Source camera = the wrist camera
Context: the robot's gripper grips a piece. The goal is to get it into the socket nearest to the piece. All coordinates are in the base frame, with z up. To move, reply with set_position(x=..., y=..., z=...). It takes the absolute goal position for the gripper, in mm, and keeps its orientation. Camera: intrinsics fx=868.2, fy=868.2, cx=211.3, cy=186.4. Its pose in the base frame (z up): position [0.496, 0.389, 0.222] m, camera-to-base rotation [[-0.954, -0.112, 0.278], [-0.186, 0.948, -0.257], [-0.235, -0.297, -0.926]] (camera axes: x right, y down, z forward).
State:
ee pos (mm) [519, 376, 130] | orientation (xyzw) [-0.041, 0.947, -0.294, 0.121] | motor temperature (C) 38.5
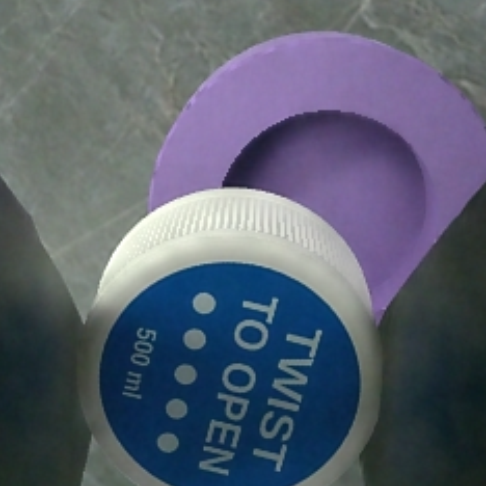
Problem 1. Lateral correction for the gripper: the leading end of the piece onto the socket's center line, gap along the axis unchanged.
set_position(x=507, y=372, z=129)
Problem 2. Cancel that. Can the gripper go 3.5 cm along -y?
set_position(x=519, y=341, z=130)
